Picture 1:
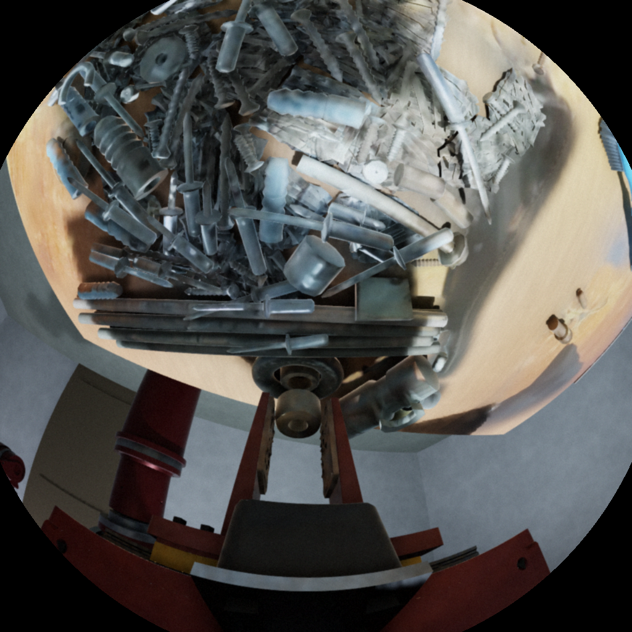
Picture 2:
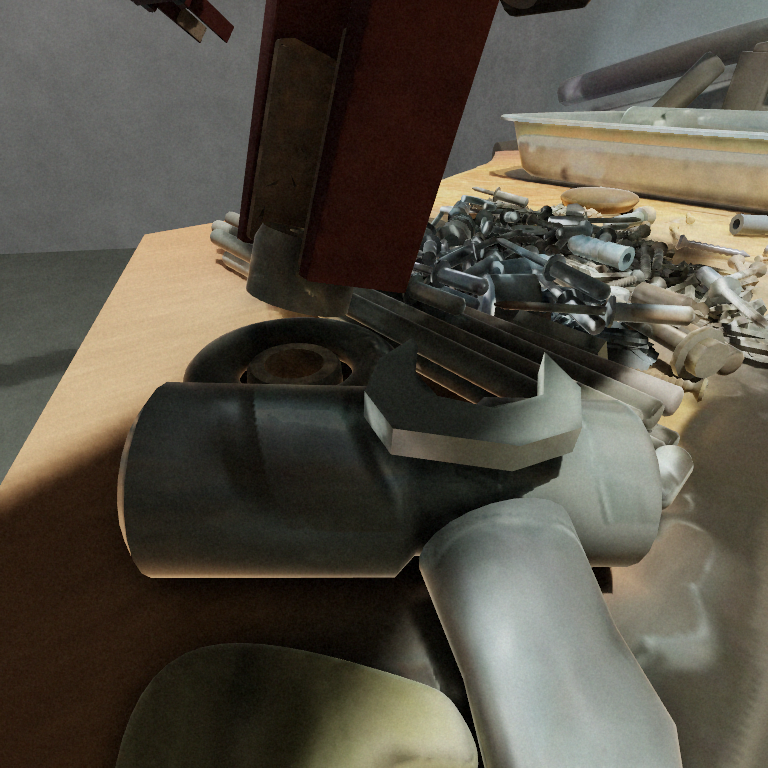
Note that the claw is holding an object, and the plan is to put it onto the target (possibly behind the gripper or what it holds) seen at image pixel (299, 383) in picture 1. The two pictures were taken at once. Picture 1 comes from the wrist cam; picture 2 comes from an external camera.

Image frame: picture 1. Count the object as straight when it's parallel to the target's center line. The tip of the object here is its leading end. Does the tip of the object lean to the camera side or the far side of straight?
It leans to the far side, by 18°.
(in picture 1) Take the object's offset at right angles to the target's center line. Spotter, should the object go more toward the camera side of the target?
No
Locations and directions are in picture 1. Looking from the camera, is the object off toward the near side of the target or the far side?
Near side
